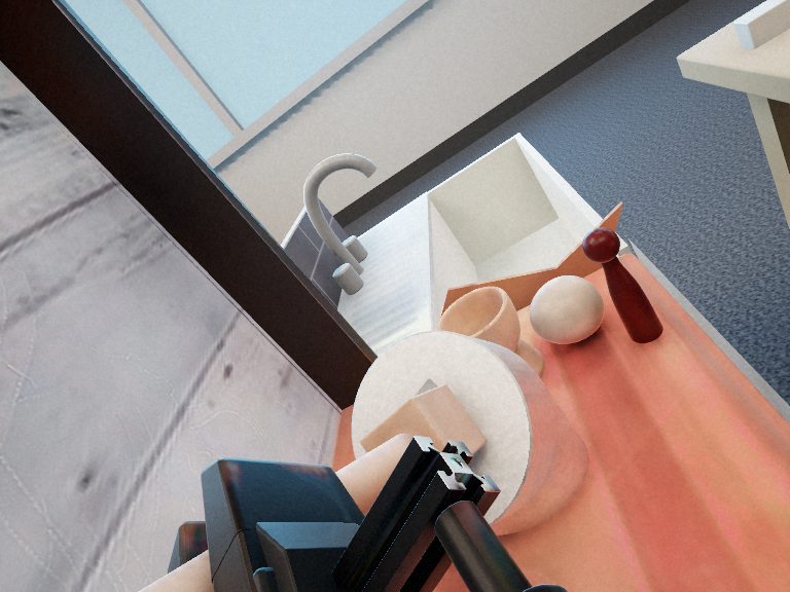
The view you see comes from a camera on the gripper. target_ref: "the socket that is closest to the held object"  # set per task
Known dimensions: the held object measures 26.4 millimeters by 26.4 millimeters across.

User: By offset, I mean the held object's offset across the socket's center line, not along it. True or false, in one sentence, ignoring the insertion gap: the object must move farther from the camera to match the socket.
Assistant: True, it must move farther from the camera.
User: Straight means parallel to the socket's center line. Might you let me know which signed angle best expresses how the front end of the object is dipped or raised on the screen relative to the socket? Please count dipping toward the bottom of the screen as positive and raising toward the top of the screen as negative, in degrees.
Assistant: -10°
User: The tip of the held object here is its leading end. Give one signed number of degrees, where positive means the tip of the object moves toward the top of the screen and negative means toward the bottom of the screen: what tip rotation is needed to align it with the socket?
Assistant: -10
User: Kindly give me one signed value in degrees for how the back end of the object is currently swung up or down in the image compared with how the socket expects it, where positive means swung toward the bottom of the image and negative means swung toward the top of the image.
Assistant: +10°
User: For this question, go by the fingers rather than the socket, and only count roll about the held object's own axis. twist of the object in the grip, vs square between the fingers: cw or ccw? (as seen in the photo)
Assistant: cw
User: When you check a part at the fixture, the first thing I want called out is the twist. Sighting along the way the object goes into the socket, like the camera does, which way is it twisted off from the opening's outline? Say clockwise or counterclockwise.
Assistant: clockwise
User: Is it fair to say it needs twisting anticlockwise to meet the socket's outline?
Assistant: Yes
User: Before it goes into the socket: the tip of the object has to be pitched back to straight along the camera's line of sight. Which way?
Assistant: Toward the lens
